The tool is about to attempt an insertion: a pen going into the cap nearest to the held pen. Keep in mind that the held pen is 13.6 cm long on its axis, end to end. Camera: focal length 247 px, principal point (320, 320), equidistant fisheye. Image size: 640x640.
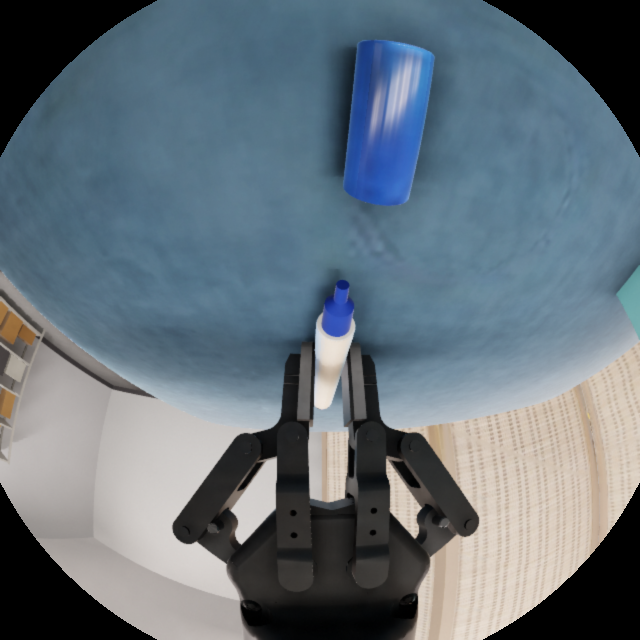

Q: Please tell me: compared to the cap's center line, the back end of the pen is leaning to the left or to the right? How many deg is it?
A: left, 1°
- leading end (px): (342, 284)
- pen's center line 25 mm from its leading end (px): (335, 328)
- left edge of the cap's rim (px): (345, 184)
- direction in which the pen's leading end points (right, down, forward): [0.04, -0.55, -0.83]
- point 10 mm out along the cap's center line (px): (369, 226)
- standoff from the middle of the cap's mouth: 32 mm
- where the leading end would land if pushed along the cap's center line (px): (355, 186)
